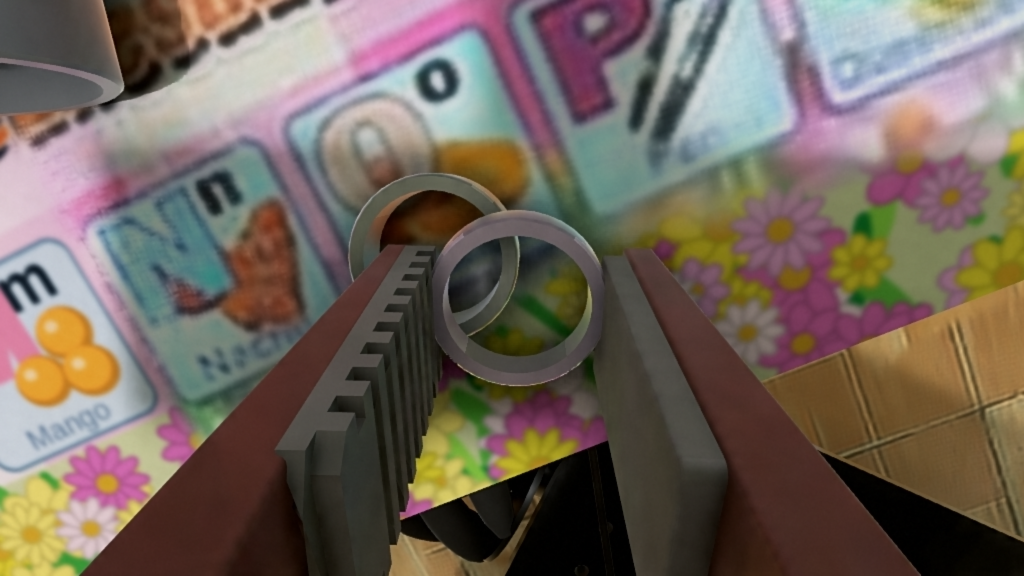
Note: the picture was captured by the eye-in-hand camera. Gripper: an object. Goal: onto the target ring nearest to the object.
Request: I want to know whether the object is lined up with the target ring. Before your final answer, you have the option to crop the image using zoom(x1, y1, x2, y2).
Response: zoom(190, 0, 760, 570)
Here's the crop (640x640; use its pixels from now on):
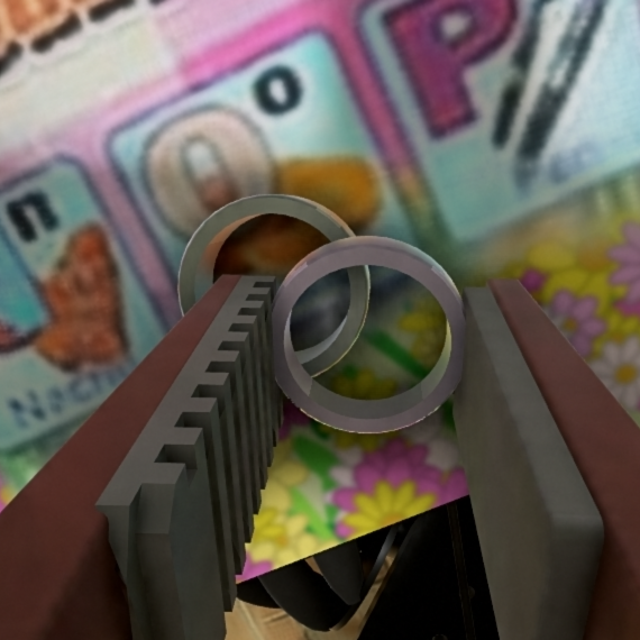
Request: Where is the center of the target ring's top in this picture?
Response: [272, 292]
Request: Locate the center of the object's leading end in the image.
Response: [367, 330]
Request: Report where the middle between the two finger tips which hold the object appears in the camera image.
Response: [368, 350]
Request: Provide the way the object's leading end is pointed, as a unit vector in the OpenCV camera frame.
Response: [0.03, -0.36, 0.93]
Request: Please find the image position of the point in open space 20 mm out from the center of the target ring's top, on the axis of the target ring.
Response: [234, 326]
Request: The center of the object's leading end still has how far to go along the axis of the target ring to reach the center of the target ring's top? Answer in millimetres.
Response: Unclear from nearly end-on: about 0 to 11 mm. A look from the side would help.
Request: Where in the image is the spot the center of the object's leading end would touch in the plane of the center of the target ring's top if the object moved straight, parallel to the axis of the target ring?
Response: [368, 327]
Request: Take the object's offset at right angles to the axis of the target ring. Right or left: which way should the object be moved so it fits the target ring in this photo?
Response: left
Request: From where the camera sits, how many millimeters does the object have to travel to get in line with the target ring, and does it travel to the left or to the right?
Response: 12.2 mm, to the left
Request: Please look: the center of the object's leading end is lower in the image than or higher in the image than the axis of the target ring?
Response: lower
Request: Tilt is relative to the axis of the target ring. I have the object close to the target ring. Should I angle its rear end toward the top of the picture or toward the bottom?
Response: Top
